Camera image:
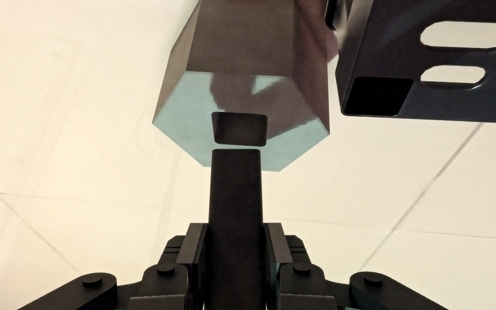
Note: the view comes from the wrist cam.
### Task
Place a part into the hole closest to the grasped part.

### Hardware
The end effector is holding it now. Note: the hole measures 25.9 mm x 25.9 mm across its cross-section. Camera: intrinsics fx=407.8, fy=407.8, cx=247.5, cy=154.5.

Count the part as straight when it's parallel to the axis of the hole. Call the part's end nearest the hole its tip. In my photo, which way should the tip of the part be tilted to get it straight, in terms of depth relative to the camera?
Toward the camera
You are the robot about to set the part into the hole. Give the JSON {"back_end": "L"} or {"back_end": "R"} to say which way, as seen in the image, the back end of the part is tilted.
{"back_end": "R"}
